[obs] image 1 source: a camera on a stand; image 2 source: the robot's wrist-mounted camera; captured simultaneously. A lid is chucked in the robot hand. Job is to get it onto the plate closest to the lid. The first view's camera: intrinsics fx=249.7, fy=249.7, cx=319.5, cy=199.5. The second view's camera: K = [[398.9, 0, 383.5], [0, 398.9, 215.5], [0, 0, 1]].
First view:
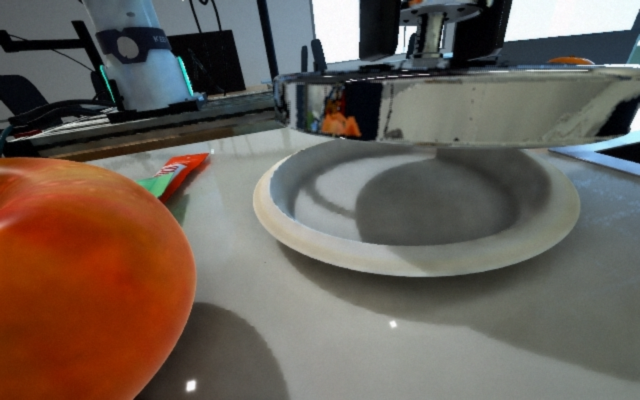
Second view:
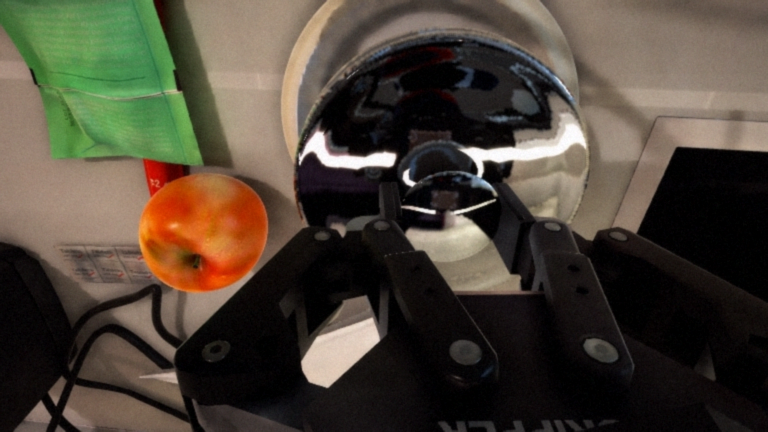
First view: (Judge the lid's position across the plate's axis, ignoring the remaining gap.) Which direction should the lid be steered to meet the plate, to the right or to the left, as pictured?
It should be steered to the left.

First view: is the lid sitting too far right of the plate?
yes

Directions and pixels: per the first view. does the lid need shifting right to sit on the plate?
no

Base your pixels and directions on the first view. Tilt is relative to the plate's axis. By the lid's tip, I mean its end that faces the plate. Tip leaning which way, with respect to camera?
Toward the camera.

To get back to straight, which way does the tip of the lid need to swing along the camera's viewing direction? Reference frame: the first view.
Away from the camera

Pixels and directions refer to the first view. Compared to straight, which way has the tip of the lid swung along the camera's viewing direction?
Toward the camera

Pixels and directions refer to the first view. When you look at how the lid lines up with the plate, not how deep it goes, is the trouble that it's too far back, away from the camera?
No

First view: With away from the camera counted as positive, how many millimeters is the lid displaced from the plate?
-6 mm

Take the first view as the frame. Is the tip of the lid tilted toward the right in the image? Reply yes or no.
no

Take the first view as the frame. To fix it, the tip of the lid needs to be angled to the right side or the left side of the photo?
It needs to be angled to the right side.

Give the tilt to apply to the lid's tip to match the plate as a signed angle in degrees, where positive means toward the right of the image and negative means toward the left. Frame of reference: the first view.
+4°
